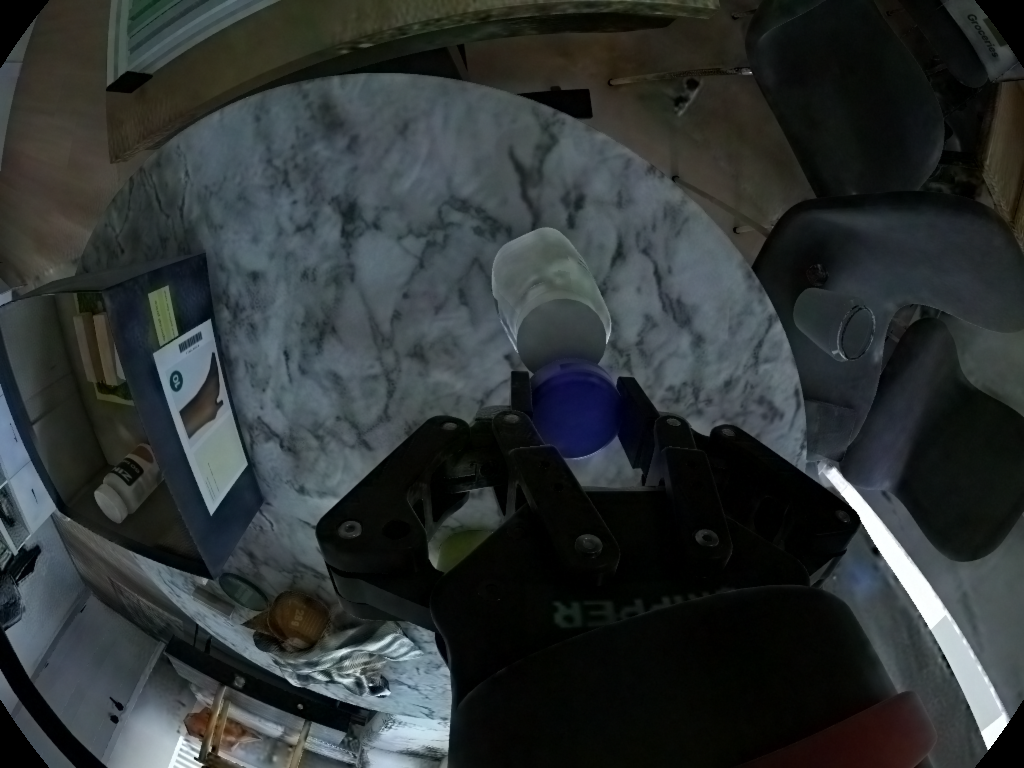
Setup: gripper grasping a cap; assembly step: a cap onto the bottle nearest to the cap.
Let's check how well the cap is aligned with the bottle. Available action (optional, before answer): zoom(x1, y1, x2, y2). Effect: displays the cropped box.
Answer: zoom(430, 320, 690, 580)
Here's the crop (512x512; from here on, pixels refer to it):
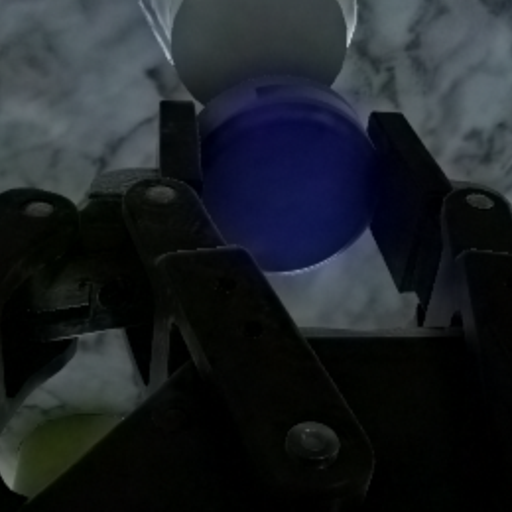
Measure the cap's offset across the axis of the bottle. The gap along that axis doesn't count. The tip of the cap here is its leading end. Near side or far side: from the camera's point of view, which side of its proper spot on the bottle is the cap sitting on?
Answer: Far side
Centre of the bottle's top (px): x=260, y=43
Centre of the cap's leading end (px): x=274, y=158
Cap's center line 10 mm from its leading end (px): x=280, y=182
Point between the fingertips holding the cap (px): x=277, y=145
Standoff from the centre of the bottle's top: 2.8 mm
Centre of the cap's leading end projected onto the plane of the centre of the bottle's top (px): x=273, y=152
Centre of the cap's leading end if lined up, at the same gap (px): x=261, y=48
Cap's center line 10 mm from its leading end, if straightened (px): x=280, y=182
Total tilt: 0.7 deg
